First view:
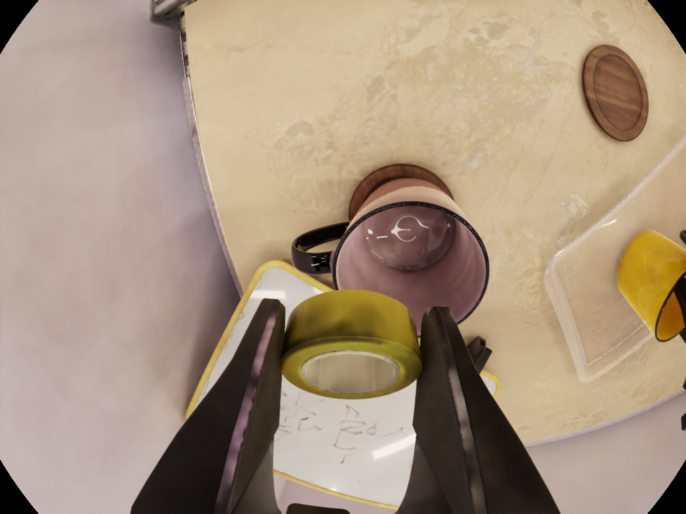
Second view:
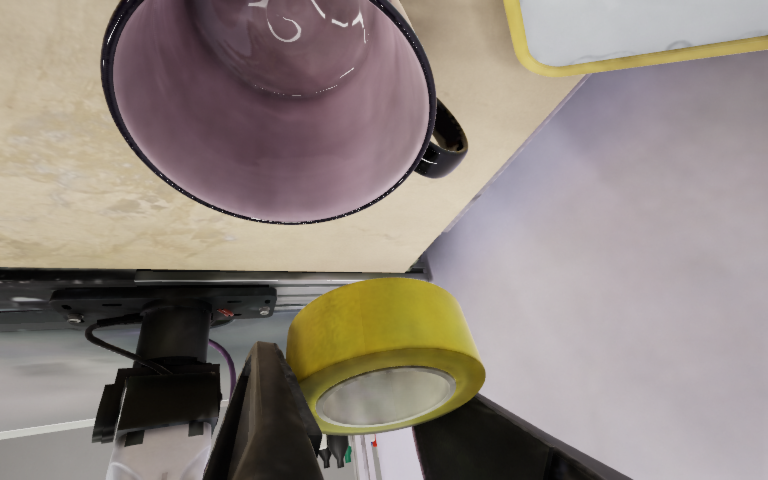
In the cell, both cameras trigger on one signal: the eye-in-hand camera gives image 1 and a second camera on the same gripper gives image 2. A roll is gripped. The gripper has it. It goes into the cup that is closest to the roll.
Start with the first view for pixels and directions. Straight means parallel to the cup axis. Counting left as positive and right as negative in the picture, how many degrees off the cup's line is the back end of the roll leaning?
-9°
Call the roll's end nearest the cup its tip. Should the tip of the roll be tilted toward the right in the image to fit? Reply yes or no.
yes
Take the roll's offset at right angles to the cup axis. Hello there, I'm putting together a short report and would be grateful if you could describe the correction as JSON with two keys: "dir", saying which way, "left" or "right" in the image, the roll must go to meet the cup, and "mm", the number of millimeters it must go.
{"dir": "right", "mm": 23.8}
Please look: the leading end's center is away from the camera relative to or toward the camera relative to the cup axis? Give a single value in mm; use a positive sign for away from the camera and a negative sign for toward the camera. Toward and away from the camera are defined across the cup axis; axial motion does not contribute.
-10.2
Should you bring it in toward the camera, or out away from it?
Out away from it
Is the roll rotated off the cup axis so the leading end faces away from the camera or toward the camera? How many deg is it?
toward, 12 degrees
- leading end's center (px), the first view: (351, 332)
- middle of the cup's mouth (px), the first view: (411, 280)
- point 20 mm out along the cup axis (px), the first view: (411, 301)
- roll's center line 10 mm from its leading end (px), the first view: (350, 356)
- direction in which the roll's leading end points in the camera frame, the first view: [0.03, -0.64, 0.77]
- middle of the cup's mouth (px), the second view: (293, 136)
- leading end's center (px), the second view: (377, 333)
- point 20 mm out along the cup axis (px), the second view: (296, 185)
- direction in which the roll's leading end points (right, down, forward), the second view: [-0.15, -0.67, 0.72]
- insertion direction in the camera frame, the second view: [-0.19, -0.84, 0.51]
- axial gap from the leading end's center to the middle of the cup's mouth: 58.2 mm
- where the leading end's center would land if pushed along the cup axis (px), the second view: (349, 177)
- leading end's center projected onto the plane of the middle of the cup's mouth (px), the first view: (369, 259)
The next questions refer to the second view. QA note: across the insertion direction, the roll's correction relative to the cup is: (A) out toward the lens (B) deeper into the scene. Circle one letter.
A
